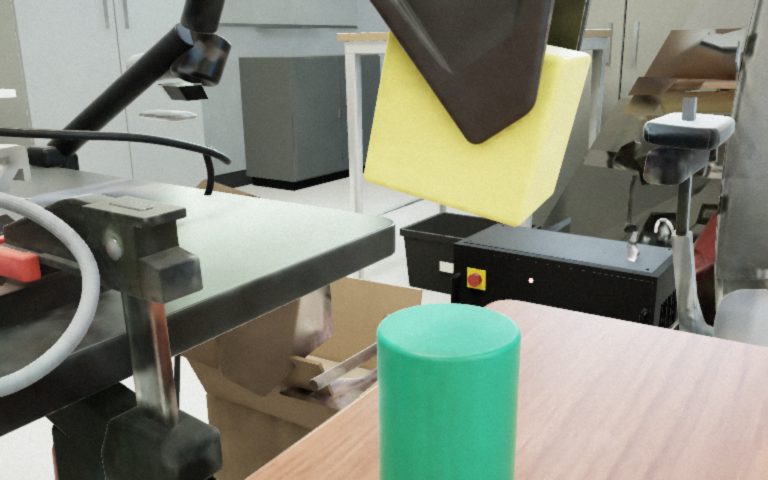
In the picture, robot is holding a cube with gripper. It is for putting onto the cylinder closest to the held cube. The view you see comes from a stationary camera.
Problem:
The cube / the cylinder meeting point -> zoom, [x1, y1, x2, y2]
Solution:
[300, 80, 660, 440]
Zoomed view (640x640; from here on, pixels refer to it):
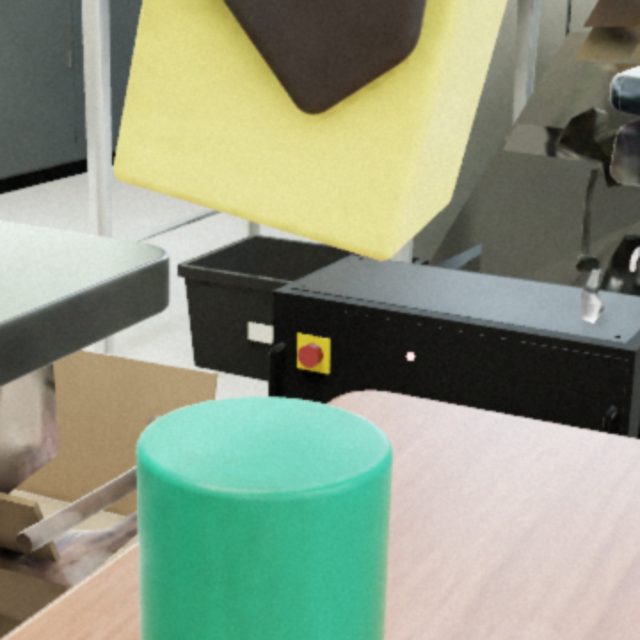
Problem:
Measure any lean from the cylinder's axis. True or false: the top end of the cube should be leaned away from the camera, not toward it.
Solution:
True
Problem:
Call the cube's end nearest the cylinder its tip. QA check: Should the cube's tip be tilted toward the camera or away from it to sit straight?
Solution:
The tip should be tilted 4° toward the camera.
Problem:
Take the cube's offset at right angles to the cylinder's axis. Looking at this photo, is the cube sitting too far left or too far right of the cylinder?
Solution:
It's sitting too far right.
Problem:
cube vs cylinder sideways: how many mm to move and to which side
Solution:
2.4 mm, left
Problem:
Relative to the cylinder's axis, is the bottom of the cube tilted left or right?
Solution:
Left
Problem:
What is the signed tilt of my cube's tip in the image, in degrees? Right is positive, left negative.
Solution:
-11°
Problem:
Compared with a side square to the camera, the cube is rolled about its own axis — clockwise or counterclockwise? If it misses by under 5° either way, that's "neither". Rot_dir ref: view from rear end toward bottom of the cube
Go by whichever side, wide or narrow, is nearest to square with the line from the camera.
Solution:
Clockwise
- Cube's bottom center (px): x=288, y=195
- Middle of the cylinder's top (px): x=263, y=438
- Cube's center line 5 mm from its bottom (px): x=298, y=150
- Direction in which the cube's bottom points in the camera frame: [-0.18, 0.92, 0.34]
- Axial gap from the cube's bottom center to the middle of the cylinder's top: 28.7 mm
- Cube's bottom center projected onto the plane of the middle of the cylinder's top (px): x=284, y=440
